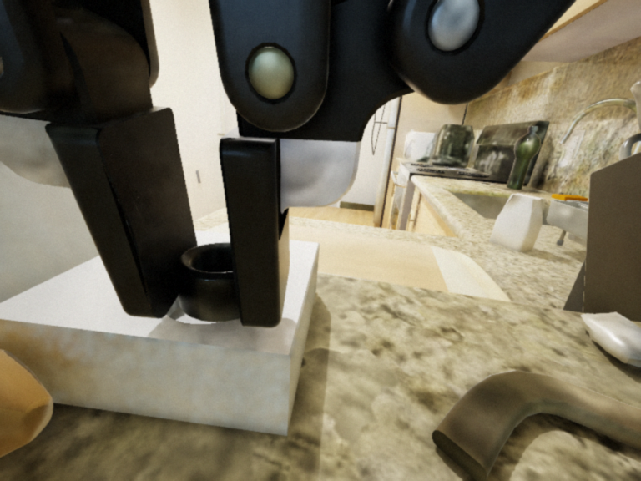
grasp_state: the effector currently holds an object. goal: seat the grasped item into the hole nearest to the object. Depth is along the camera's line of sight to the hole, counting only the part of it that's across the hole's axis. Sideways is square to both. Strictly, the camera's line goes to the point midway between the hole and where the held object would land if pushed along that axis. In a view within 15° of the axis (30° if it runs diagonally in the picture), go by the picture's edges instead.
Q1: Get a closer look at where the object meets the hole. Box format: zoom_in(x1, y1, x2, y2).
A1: zoom_in(100, 230, 320, 450)
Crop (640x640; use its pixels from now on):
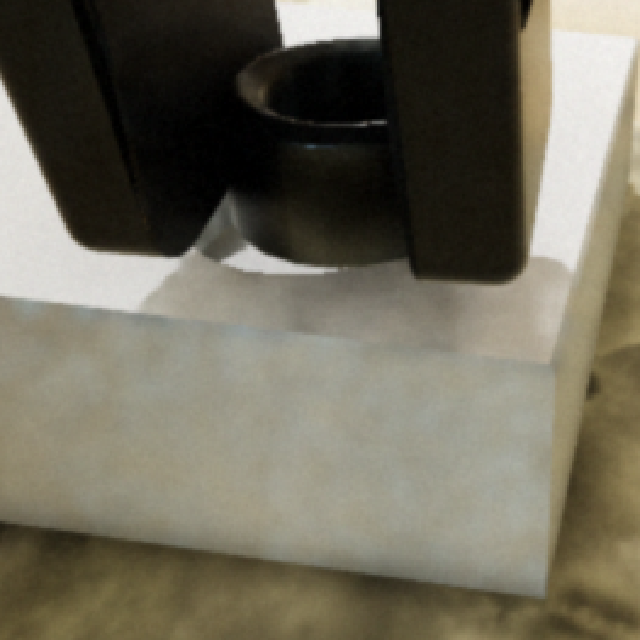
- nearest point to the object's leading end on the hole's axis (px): (324, 163)
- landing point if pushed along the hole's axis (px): (364, 231)
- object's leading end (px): (362, 199)
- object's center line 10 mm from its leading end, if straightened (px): (356, 94)
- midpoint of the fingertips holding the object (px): (348, 178)
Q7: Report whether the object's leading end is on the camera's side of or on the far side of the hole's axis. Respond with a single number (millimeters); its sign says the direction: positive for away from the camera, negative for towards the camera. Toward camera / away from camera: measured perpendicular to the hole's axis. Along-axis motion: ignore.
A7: -7.0
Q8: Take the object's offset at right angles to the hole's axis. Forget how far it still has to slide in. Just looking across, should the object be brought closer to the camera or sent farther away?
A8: farther away
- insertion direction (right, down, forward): [-0.07, 0.93, 0.36]
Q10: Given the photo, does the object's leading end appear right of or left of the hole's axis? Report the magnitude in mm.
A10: right, 3.0 mm
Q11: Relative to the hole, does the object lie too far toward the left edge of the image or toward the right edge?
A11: It lies too far toward the right edge.
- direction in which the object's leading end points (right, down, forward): [-0.08, 0.93, 0.36]
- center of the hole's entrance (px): (326, 193)
